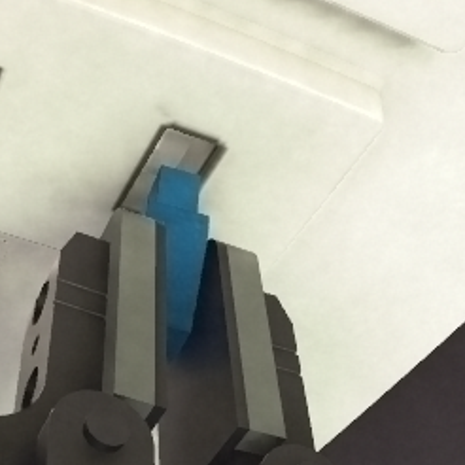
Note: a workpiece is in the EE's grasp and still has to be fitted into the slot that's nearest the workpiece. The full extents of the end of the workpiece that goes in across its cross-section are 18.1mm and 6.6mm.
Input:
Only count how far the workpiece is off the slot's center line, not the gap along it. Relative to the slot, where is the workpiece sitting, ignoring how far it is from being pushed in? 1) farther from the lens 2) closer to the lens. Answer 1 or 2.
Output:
1

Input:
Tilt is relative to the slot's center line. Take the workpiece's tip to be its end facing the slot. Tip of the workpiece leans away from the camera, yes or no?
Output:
No

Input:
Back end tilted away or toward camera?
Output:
away

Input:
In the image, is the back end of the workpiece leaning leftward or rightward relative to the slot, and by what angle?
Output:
Leftward, 3°

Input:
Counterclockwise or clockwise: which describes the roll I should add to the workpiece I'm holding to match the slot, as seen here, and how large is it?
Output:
Clockwise, 7°.
